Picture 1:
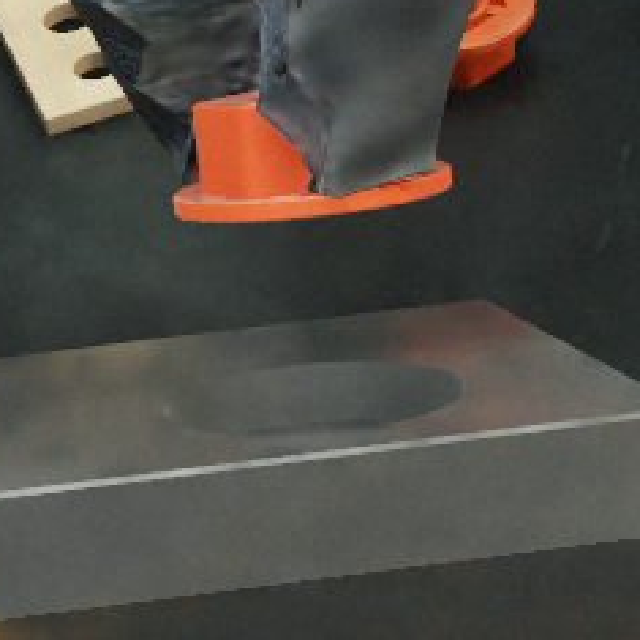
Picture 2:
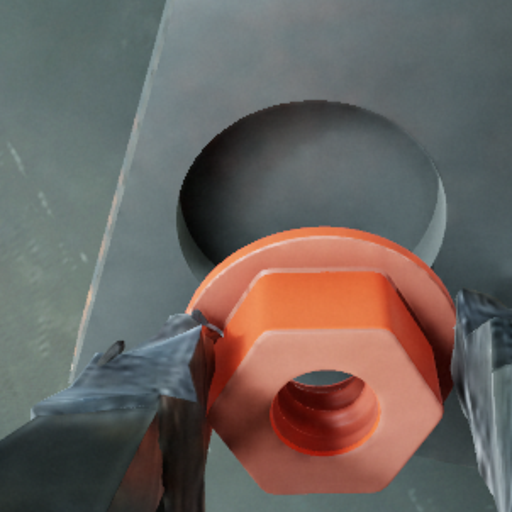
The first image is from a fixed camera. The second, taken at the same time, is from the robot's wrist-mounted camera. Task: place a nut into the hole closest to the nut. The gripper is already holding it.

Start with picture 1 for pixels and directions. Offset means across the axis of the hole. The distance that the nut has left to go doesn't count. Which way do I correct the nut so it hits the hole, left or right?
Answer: left
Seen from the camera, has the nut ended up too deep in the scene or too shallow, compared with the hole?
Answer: Too deep
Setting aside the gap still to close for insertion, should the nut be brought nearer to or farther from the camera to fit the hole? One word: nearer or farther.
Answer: nearer
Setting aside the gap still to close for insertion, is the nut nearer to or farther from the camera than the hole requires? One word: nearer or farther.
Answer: farther
